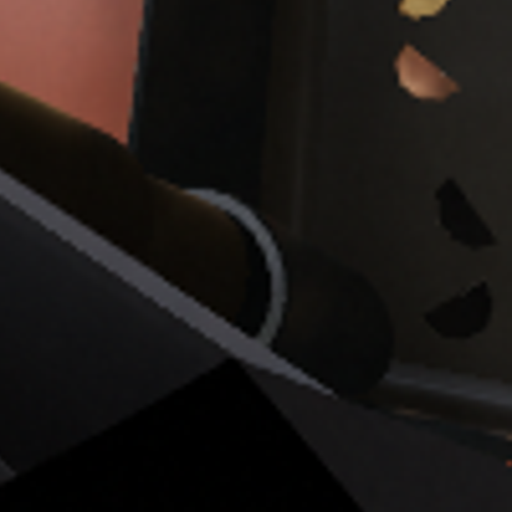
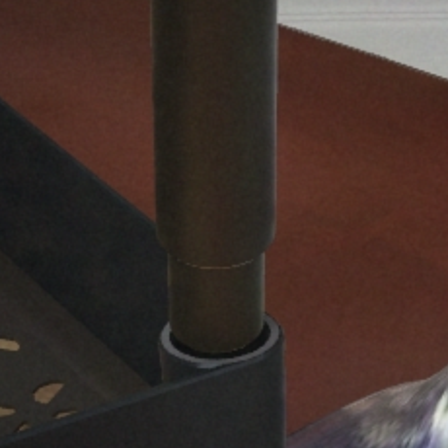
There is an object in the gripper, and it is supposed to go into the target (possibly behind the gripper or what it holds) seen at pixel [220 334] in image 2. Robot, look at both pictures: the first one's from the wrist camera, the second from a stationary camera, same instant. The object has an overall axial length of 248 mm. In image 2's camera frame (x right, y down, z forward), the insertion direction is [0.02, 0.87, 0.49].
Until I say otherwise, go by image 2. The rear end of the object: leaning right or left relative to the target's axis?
Right
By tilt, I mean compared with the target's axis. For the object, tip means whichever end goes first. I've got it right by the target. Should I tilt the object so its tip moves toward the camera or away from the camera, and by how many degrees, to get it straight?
Tip toward the camera, 11°
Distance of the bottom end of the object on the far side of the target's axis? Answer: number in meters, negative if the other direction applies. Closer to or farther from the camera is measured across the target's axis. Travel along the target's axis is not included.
-0.0002
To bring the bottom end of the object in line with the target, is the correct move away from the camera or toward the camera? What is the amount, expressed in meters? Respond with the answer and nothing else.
Away, 0.0002 m
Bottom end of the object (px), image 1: [189, 272]
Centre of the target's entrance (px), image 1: [196, 281]
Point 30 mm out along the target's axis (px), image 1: [46, 222]
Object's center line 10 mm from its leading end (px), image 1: [125, 245]
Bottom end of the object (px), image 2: [216, 324]
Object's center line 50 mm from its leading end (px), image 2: [214, 39]
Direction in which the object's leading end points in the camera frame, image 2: [-0.04, 0.76, 0.65]
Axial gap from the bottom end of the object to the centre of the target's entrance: 0.0018 m
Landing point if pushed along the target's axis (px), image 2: [217, 335]
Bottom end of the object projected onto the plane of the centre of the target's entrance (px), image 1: [196, 276]
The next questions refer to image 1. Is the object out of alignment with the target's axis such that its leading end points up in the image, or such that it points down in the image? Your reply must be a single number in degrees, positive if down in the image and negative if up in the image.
1
